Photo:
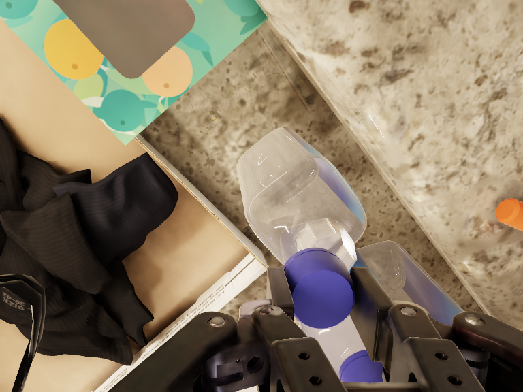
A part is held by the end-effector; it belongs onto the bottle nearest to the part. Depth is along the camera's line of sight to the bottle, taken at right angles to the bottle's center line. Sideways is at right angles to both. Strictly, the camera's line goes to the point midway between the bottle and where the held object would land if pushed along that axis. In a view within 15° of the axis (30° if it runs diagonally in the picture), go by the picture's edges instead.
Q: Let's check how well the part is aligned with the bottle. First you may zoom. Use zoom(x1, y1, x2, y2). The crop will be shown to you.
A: zoom(230, 190, 390, 350)
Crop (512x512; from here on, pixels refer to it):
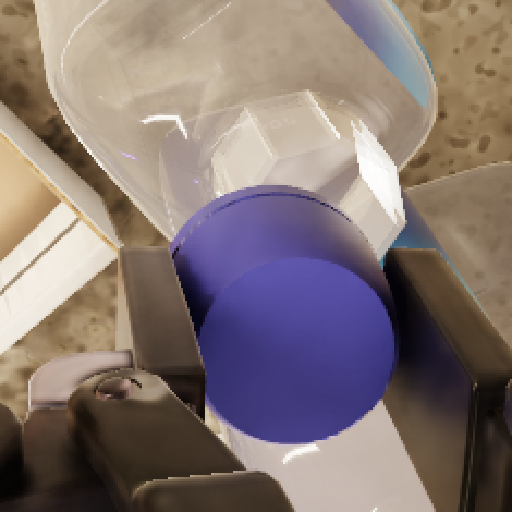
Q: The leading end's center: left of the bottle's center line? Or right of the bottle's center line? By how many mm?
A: 11.7 mm left
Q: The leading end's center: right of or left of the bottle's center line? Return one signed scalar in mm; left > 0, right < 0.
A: 11.7
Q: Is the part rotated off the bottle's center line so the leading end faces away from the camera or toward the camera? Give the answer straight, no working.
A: Away
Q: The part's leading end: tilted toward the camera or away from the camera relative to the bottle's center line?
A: Away
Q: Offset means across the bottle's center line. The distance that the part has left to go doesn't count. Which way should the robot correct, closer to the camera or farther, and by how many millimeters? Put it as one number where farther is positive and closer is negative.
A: -3.2 mm
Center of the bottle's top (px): (321, 216)
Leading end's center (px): (266, 288)
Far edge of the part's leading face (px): (314, 379)
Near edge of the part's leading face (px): (218, 194)
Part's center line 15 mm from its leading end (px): (286, 331)
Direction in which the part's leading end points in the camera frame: [-0.04, -0.16, 0.99]
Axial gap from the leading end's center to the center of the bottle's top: 5.5 mm
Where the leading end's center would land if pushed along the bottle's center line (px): (258, 268)
